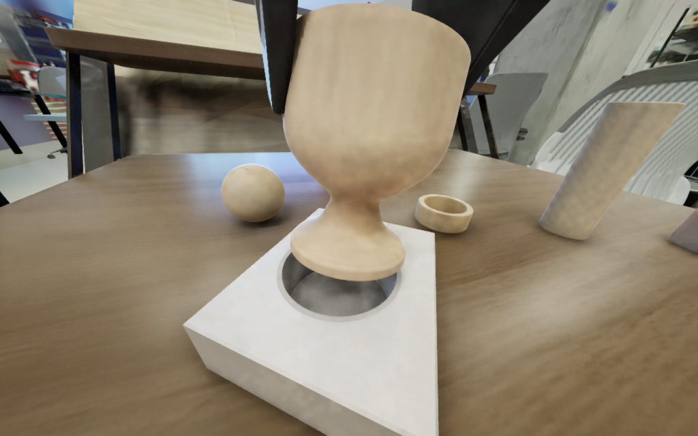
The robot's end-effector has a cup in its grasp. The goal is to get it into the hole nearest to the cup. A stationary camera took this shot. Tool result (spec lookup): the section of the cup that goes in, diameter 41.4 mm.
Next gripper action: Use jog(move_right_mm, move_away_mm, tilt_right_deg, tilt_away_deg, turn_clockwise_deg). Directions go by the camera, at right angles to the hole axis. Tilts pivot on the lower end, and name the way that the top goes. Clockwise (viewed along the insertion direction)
jog(-2.5, 0.8, -5, -9, 0)
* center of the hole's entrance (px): (340, 265)
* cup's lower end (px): (347, 245)
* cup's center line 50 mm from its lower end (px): (372, 90)
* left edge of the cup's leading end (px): (291, 238)
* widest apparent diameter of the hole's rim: 115 px
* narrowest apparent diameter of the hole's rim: 82 px
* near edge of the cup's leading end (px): (348, 281)
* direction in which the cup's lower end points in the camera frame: [-0.14, 0.93, 0.33]
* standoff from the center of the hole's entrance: 10 mm
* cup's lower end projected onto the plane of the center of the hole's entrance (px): (346, 266)
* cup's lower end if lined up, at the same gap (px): (341, 244)
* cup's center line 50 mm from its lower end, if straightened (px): (357, 83)
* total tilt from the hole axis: 11°
